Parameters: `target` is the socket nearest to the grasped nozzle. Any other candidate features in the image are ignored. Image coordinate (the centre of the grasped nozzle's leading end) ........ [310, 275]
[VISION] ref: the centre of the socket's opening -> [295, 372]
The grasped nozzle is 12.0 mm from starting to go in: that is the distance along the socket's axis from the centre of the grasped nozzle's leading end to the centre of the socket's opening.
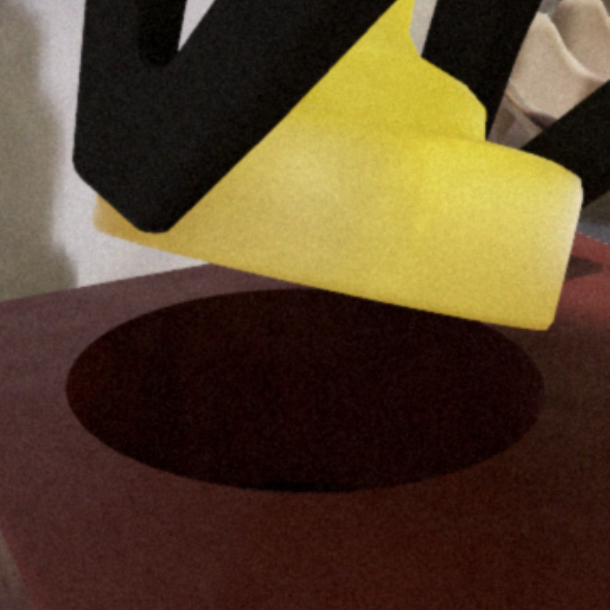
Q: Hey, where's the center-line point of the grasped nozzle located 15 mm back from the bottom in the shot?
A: [341, 149]
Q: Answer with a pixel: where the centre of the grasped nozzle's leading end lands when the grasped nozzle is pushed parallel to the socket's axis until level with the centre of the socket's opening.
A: [311, 367]
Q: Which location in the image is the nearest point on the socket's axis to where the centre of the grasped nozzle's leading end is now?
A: [293, 280]
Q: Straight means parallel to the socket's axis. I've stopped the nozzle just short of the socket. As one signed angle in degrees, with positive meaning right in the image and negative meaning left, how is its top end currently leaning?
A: 14°
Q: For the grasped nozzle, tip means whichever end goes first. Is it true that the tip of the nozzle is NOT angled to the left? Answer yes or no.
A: no
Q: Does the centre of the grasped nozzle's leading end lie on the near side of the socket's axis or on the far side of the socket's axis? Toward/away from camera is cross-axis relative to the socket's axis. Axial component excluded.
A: Far side
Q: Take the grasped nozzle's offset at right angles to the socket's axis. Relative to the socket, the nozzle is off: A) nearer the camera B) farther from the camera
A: B
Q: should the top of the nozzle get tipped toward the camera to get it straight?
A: yes
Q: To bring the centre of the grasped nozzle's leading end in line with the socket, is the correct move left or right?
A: Left
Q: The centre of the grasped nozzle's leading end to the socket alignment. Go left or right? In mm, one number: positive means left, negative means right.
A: +2.0
